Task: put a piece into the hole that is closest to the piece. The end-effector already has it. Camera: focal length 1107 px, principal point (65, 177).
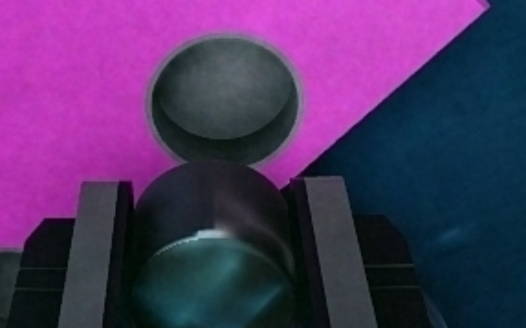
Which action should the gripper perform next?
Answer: Tilt the piece's tail end 4.4 degrees toward the viewer, pivoting on its leading end. Shift the piece 2.7 mm to the right and 7.2 mm toward the viewer. Then push it straight in.
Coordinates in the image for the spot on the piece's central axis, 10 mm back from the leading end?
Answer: (212, 267)
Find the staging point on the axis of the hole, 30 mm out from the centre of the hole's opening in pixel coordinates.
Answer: (229, 201)
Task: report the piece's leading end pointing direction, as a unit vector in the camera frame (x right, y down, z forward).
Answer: [0.09, -0.55, 0.83]
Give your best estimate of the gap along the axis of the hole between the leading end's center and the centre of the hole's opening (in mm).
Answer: 24.0 mm
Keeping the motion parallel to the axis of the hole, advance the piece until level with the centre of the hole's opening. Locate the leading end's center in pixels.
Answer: (208, 146)
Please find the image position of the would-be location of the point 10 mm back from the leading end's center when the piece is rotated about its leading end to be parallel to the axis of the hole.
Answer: (211, 263)
